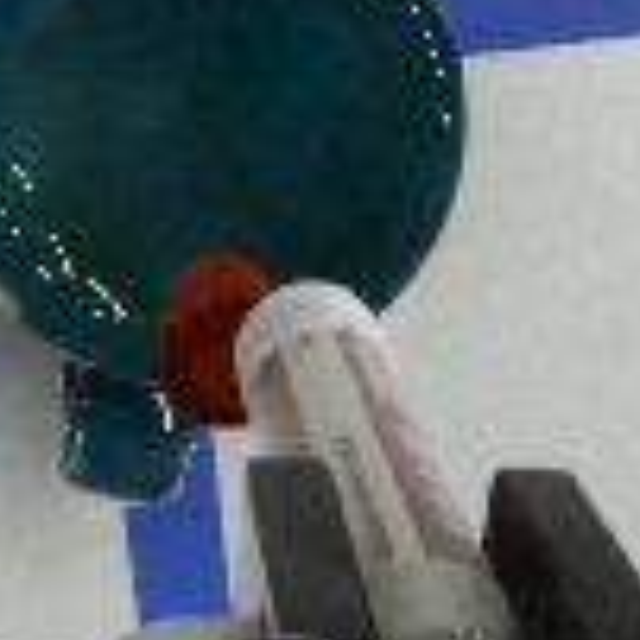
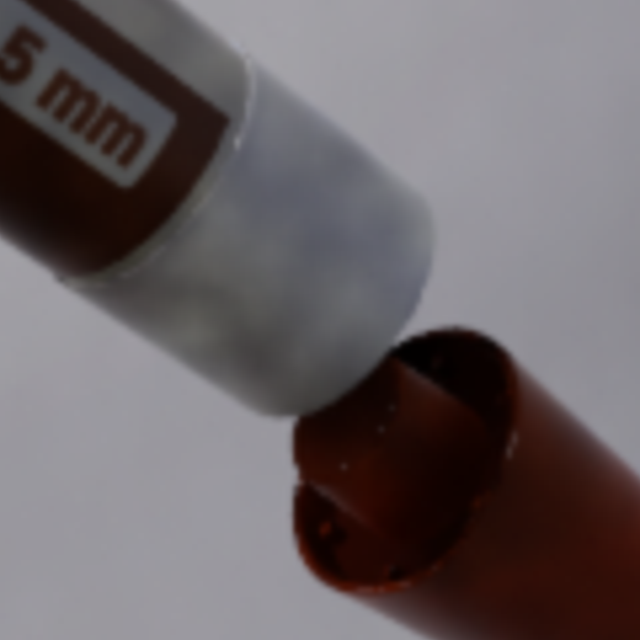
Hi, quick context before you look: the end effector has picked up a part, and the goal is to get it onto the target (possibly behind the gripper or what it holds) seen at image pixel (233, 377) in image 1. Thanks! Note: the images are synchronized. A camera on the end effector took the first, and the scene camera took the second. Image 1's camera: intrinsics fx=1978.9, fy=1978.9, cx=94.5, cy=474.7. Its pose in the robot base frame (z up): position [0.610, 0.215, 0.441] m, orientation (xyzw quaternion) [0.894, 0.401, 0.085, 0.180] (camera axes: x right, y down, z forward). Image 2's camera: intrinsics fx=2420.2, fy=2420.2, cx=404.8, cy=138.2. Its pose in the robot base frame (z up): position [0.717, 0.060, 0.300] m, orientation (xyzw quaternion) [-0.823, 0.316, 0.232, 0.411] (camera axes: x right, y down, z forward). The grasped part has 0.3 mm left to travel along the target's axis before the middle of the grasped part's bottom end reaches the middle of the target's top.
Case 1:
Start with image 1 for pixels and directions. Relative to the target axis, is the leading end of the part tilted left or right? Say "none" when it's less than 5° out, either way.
none
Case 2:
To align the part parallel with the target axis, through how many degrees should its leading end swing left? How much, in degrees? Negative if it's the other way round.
-0.6
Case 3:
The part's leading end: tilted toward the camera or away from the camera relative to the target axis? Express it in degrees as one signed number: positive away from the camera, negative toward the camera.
1.3
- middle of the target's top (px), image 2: (343, 414)
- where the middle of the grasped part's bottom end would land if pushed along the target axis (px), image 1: (307, 350)
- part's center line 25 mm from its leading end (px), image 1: (333, 421)
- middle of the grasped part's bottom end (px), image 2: (332, 296)
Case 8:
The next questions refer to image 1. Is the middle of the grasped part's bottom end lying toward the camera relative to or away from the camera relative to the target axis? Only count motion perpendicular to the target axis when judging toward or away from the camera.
toward
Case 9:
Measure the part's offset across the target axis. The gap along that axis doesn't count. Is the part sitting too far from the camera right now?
No
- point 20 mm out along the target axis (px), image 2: (107, 246)
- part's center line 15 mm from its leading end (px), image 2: (162, 172)
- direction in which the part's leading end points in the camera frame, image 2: [0.66, 0.53, 0.54]
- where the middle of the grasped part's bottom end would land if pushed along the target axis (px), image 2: (335, 298)
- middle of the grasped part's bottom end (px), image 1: (307, 351)
